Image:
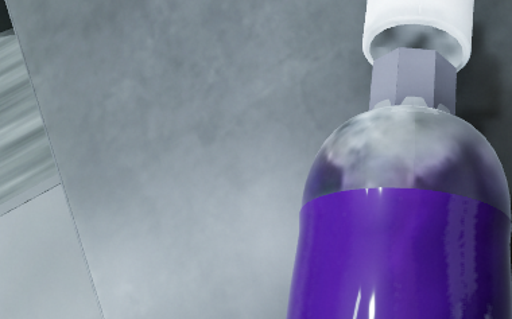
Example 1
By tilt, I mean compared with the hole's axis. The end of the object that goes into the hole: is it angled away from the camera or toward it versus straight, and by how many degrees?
Away from the camera, 4.1°
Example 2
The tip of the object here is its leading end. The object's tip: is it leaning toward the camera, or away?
away
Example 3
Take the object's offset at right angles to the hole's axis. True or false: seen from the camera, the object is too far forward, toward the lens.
False
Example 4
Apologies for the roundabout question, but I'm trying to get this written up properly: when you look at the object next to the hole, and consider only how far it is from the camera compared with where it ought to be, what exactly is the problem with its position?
It's too far from the camera
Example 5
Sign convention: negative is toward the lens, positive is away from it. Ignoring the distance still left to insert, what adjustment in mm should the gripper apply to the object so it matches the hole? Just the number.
-2.8
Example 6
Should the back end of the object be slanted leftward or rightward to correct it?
It should be slanted leftward.
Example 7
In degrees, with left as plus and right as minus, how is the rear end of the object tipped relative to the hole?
-1.5°
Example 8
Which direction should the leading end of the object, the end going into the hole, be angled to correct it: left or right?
right
